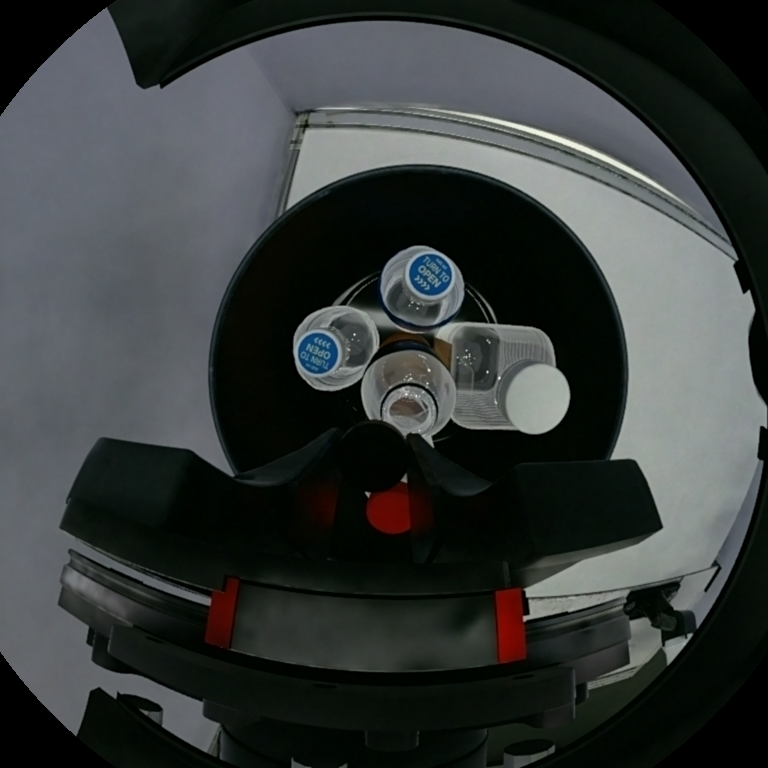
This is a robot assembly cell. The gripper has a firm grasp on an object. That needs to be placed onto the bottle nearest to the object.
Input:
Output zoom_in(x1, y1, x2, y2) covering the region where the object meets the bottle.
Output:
zoom_in(280, 340, 440, 500)
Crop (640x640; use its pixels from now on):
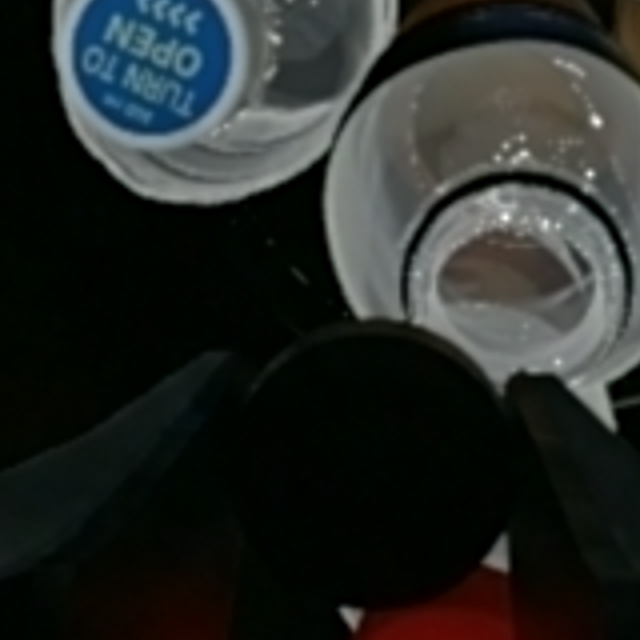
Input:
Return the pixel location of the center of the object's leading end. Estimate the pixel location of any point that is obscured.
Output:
(375, 451)
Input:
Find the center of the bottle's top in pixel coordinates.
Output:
(516, 312)
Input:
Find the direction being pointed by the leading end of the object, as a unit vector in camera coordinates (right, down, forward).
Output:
[0.00, -0.04, 1.00]
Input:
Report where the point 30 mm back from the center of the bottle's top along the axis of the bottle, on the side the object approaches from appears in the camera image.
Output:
(518, 396)
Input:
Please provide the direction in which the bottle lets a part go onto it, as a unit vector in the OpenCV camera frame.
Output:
[0.07, -0.18, 0.98]
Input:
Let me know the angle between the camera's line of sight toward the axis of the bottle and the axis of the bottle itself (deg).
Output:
16
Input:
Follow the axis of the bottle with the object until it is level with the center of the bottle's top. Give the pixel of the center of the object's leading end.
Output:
(391, 388)
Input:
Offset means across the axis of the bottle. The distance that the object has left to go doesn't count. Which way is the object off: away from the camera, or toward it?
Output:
away
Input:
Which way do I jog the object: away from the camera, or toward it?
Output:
toward
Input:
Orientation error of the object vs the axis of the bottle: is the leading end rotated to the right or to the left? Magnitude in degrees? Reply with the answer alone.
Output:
3° left
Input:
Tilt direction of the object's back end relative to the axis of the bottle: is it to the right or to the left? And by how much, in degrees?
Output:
3° right
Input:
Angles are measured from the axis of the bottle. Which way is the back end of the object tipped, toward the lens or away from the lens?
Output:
Toward the lens
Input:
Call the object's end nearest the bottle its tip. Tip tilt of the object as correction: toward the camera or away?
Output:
As correction, the tip should be tilted 9° toward the camera.
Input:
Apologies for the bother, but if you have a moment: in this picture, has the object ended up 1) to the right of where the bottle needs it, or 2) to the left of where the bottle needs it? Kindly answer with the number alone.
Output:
2
